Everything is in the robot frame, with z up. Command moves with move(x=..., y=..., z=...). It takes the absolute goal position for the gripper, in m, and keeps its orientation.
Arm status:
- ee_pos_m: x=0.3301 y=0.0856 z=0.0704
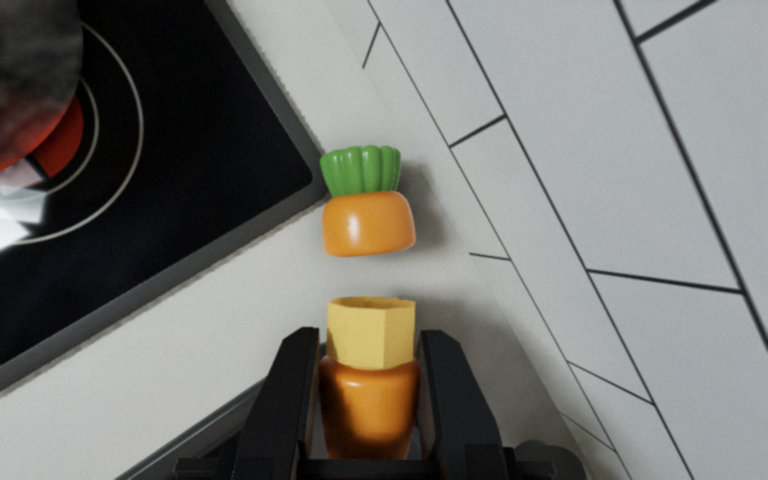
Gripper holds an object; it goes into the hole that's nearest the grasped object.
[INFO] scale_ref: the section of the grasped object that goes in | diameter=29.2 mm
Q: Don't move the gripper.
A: move(x=0.3301, y=0.0856, z=0.0704)
